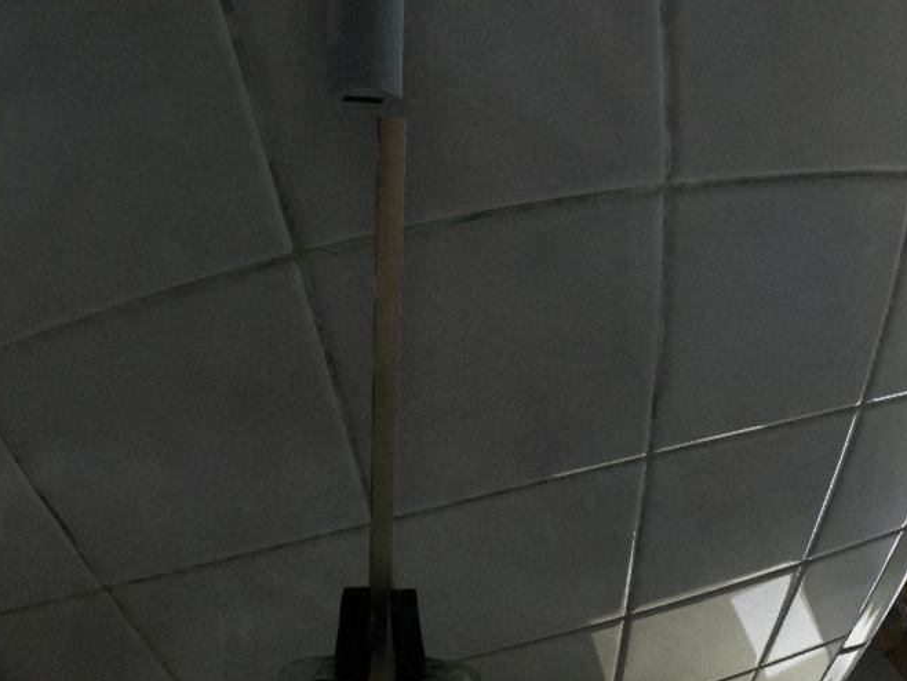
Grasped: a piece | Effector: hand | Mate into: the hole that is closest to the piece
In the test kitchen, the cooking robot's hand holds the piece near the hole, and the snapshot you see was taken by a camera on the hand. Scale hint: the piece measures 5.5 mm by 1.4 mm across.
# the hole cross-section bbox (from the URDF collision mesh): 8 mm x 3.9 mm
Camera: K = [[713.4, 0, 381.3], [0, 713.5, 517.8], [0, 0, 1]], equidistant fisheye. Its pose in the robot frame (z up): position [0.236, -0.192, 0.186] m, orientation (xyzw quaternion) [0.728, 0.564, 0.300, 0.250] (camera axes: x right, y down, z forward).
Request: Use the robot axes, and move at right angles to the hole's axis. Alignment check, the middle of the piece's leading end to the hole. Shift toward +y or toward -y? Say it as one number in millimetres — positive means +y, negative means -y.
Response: -5.4

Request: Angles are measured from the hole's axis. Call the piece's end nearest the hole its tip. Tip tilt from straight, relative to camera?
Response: 12.3° toward the camera.

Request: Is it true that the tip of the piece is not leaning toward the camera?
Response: No

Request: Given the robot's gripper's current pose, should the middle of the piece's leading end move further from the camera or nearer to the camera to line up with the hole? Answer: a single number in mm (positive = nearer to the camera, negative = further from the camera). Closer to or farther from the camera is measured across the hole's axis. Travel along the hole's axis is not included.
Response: -0.8

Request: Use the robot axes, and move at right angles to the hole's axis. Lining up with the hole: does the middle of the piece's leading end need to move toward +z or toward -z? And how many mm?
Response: -z, 1.5 mm

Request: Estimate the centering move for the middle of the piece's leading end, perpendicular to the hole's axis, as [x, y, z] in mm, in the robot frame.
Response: [-0.8, -5.4, -1.5]

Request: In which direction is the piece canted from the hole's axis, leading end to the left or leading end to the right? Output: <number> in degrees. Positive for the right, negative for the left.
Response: -0.1

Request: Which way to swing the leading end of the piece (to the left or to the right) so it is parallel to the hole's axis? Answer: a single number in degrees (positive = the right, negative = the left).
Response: 0.1

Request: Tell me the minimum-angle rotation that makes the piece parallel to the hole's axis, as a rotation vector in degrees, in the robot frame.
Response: [-3, -12, -2]

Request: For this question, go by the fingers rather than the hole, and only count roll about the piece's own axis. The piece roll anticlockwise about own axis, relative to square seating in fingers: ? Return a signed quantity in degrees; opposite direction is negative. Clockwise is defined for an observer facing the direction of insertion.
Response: -16.2
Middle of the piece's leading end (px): [391, 116]
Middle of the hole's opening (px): [363, 99]
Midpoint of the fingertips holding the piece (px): [379, 620]
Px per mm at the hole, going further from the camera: 1.5
